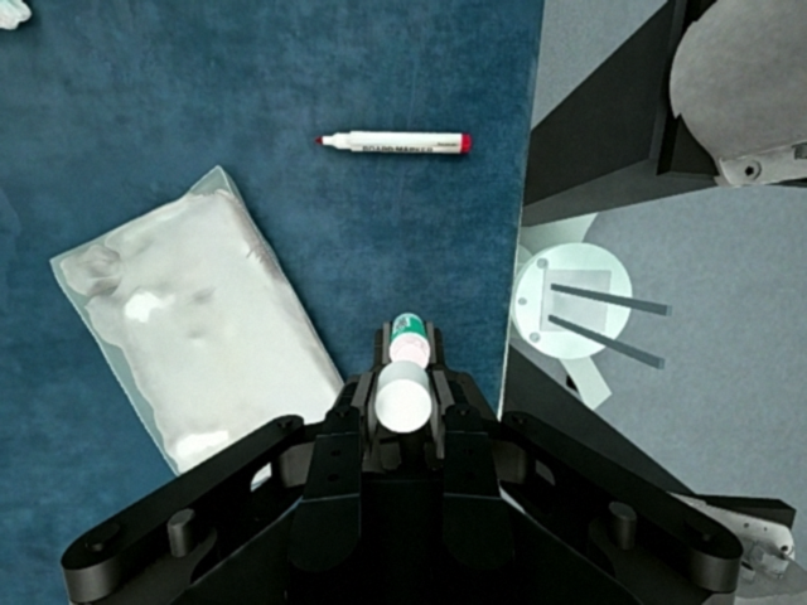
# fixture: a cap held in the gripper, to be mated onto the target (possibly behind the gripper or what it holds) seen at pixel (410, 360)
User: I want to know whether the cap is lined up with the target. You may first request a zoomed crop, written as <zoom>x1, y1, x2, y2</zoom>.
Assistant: <zoom>360, 310, 490, 440</zoom>
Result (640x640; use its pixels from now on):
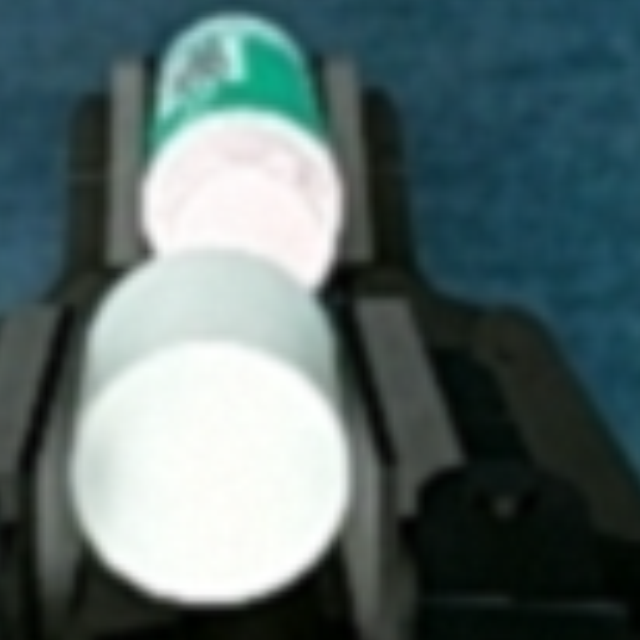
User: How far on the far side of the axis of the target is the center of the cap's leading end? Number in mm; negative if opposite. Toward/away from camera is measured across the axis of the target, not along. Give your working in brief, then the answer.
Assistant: Leading end at [211, 364], target at [246, 246]
Gap along the axis ≈ 24.5 mm
Pushed straight on, it lands at [208, 283]
Its miss has a component of 34.0 px farther from the camera
Scale that way ≈ 8.01 px/mm
Offset = 34.0 / 8.01 = 4.2 mm
Answer: 4.2
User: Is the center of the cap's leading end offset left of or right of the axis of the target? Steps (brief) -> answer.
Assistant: Leading end at [211, 364], target at [246, 246]
Gap along the axis ≈ 24.5 mm
Pushed straight on, it lands at [208, 283]
Its miss has a component of 39.9 px left
Scale that way ≈ 8.33 px/mm
Offset = 39.9 / 8.33 = 4.8 mm
Answer: Left
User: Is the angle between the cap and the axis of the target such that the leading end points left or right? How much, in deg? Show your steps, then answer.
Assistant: Leading end at [211, 364]
20 mm back along its center line: [210, 455]
If it were straight, that would be at [213, 450]
The difference has a component of 3.7 px left
At about 10.82 px/mm, that's 3.7 / 10.82 = 0.3 mm
Its back end leans asin(0.3 / 20) = 1° that way, so its leading end points right
Answer: Right, 1°
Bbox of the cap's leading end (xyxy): [85, 244, 336, 480]
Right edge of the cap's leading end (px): [336, 356]
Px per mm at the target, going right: 8.3
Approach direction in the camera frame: [-0.01, -0.15, 0.99]
